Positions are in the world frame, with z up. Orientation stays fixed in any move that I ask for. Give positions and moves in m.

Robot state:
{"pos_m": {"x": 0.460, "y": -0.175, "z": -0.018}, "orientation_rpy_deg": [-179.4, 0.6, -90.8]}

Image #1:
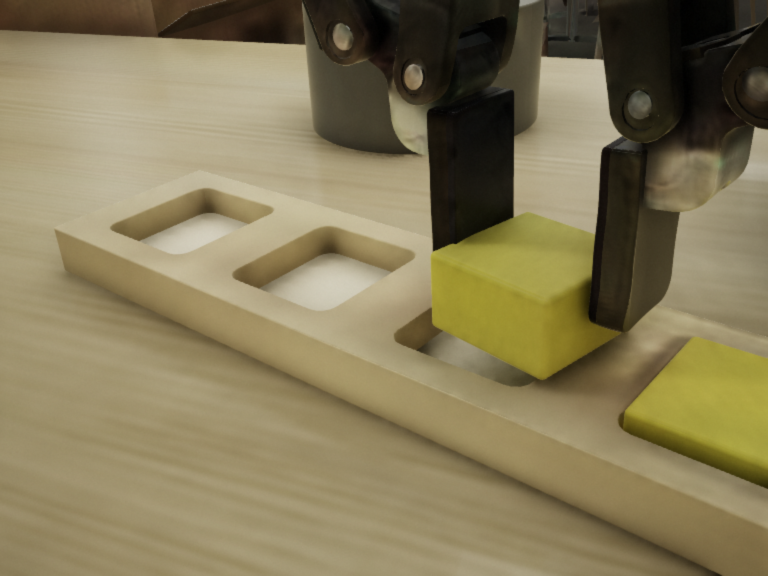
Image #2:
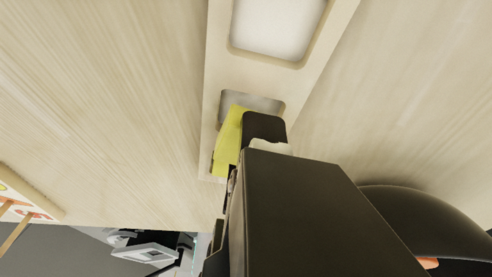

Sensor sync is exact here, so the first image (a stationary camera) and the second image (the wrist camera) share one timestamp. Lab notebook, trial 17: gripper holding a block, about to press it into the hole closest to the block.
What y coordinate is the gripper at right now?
-0.175 m
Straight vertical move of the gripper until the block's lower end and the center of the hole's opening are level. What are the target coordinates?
{"x": 0.460, "y": -0.175, "z": -0.019}
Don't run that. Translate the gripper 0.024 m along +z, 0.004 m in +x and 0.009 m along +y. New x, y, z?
{"x": 0.464, "y": -0.166, "z": 0.006}
